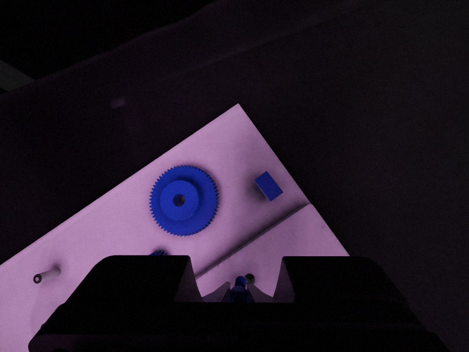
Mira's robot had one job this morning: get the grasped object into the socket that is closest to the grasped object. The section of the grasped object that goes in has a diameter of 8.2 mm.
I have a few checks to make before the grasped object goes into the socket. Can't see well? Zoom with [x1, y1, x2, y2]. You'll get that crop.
[190, 230, 290, 330]
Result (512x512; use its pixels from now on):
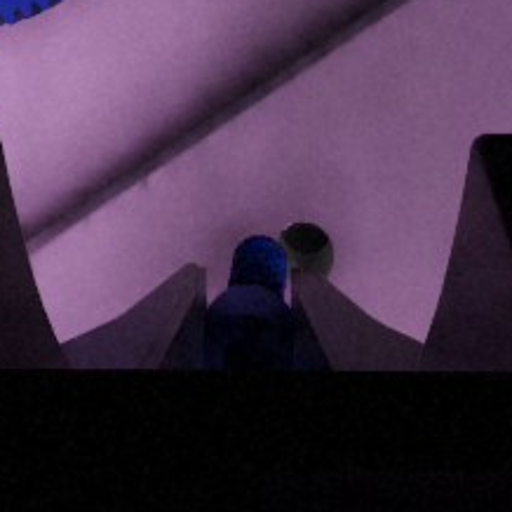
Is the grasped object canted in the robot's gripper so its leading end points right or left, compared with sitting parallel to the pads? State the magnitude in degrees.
5° right
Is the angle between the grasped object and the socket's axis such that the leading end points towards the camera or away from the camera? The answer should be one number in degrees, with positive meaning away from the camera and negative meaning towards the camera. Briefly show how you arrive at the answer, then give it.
Leading end at [260, 261]
20 mm back along its center line: [249, 332]
If it were straight, that would be at [249, 316]
The difference has a component of 15.7 px away from the camera
At about 8.01 px/mm, that's 15.7 / 8.01 = 2.0 mm
Its tail end leans asin(2.0 / 20) = 6° that way, so its leading end points towards the camera
Answer: -6
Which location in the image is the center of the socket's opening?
[303, 253]
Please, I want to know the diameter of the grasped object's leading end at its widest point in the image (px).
57
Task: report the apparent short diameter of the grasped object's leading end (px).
53
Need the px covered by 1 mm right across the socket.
6.5
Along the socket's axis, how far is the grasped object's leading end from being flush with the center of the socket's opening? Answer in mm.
6.9 mm
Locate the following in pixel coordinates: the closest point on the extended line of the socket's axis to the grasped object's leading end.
[302, 270]
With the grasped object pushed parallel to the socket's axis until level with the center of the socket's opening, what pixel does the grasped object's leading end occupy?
[263, 245]
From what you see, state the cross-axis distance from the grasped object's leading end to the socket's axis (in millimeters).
6.4
